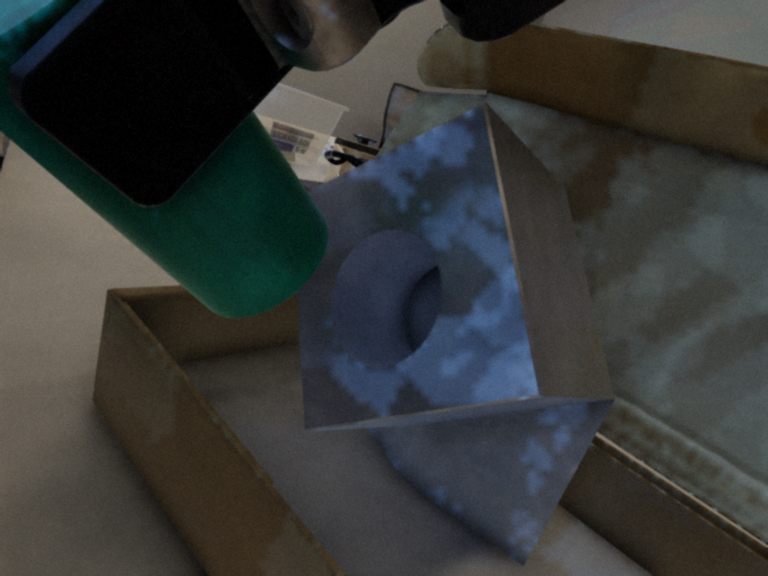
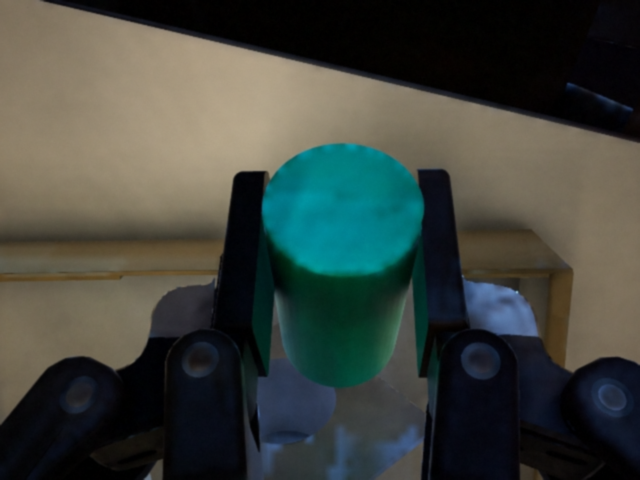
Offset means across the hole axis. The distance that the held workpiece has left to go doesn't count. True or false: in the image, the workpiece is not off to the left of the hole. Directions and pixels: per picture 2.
True
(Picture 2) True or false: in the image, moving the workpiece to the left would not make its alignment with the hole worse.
True
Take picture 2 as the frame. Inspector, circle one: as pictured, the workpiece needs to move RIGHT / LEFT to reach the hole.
Left
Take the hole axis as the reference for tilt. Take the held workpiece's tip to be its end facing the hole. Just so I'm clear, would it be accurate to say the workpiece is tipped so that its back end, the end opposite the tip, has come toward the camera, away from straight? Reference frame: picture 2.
Yes
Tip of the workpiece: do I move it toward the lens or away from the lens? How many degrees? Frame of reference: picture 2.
Toward the lens, 25.7°
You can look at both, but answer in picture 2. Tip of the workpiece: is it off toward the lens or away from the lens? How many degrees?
Away from the lens, 25.7°
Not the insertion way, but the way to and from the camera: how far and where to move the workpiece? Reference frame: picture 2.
1.7 mm closer to the camera
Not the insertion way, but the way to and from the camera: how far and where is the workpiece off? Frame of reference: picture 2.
1.7 mm too far from the camera
